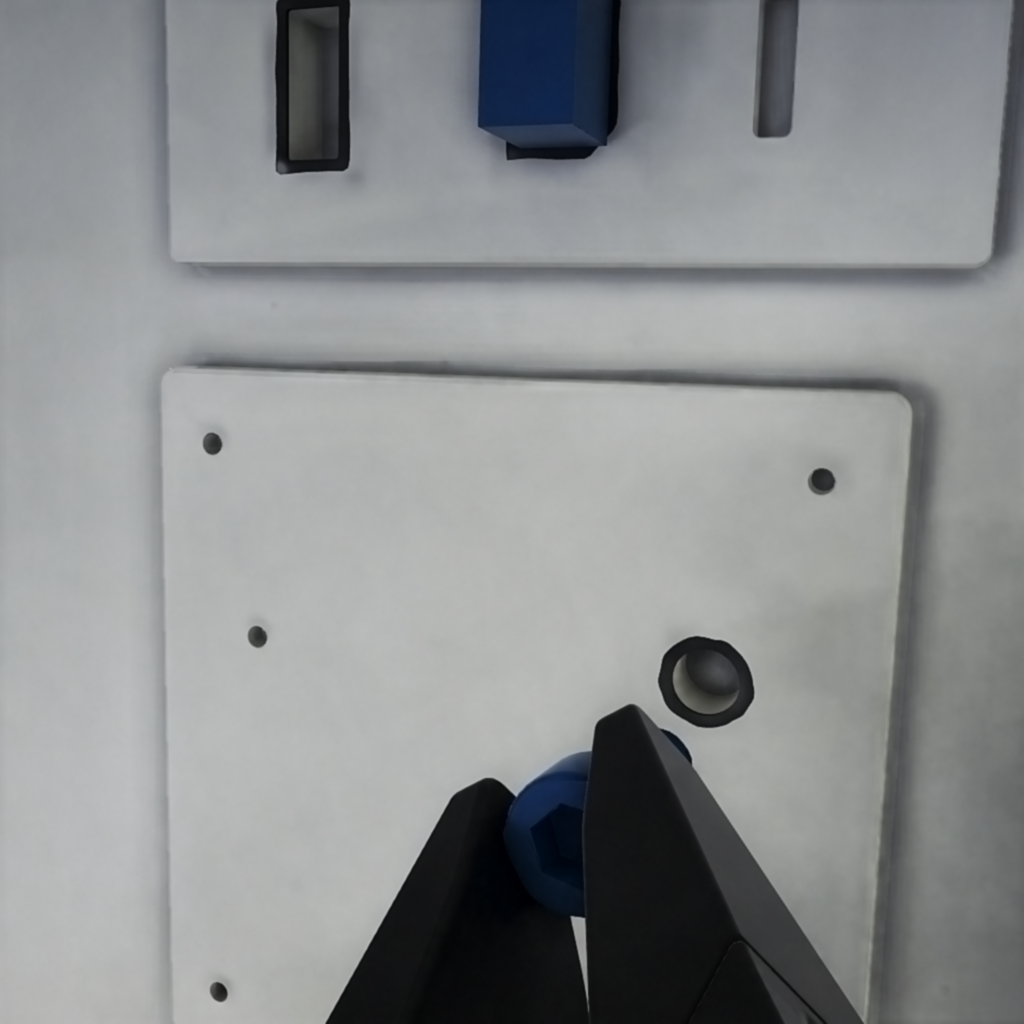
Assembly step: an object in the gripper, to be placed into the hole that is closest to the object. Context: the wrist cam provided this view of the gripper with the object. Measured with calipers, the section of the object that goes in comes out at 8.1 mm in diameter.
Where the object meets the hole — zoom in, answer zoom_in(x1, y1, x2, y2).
zoom_in(560, 610, 790, 840)
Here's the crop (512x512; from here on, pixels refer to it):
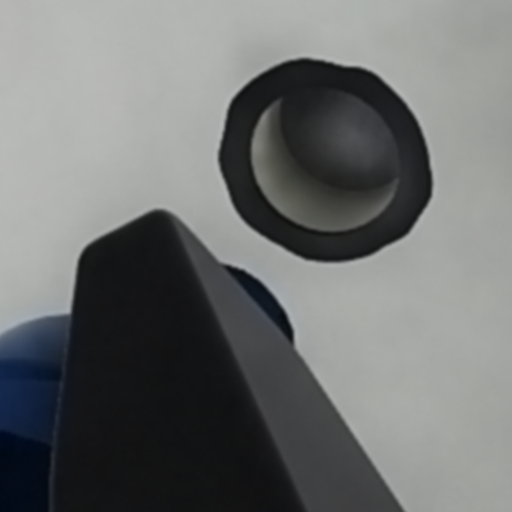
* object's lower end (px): [213, 342]
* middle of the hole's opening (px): [323, 161]
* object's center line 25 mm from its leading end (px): [50, 500]
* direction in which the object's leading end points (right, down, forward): [0.37, -0.05, 0.93]
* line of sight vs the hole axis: 19 degrees
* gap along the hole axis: 0.0317 m
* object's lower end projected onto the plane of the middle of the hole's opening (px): [330, 166]
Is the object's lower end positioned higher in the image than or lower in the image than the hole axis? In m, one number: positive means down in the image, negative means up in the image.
0.0003
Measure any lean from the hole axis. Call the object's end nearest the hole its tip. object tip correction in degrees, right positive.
-2
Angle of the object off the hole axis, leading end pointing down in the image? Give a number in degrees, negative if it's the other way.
4
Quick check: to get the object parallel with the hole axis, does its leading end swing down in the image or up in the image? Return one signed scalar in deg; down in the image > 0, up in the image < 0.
-4
